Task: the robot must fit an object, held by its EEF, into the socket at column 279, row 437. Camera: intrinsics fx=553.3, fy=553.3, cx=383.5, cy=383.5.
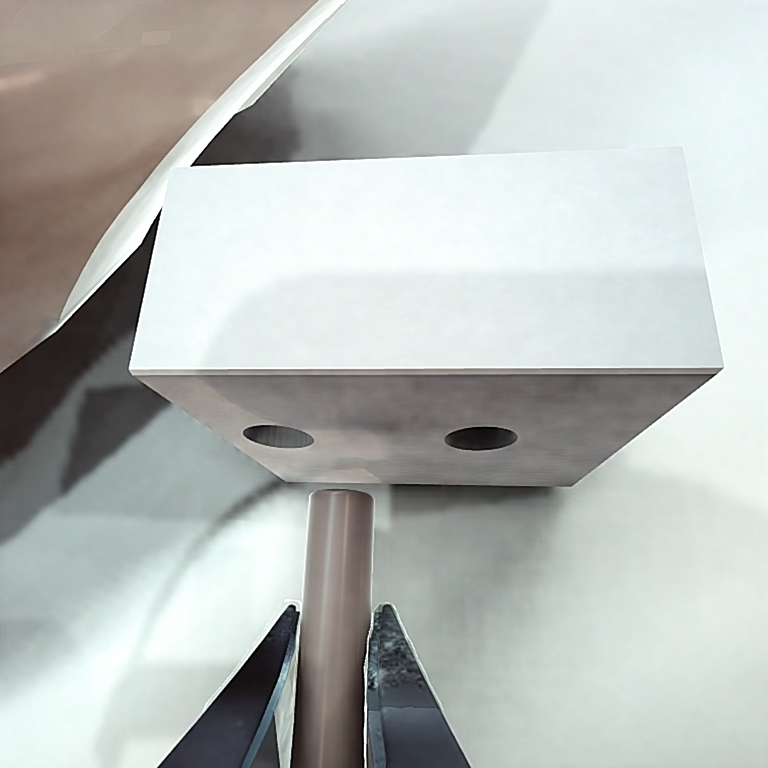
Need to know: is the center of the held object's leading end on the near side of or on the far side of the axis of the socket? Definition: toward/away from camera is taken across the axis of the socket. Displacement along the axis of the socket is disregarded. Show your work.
Leading end at (342, 495), socket at (279, 437)
Gap along the axis ≈ 11.6 mm
Pushed straight in, it lands at (346, 434)
Its miss has a component of 7.8 px to the near side
Scale that way ≈ 1.27 px/mm
Offset = 7.8 / 1.27 = 6.1 mm
=> Near side
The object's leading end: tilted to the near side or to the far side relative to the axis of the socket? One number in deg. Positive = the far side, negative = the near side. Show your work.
If it were straight, the object would be seen about 81° from end-on
It's seen about 81° from end-on
Its rear end leans 81 - 81 = 0°
=> 0
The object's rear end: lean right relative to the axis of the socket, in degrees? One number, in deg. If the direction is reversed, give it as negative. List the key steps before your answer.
Leading end at (342, 495)
30 mm back along its center line: (333, 677)
If it were straight, that would be at (331, 676)
The difference has a component of 1.9 px right
At about 6.01 px/mm, that's 1.9 / 6.01 = 0.3 mm
Its rear end leans asin(0.3 / 30) = 1° that way, so its leading end points left
=> 1
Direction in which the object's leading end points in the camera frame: [0.02, -0.94, 0.34]
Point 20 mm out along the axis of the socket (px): (268, 541)
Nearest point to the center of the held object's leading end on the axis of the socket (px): (273, 496)
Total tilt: 1°
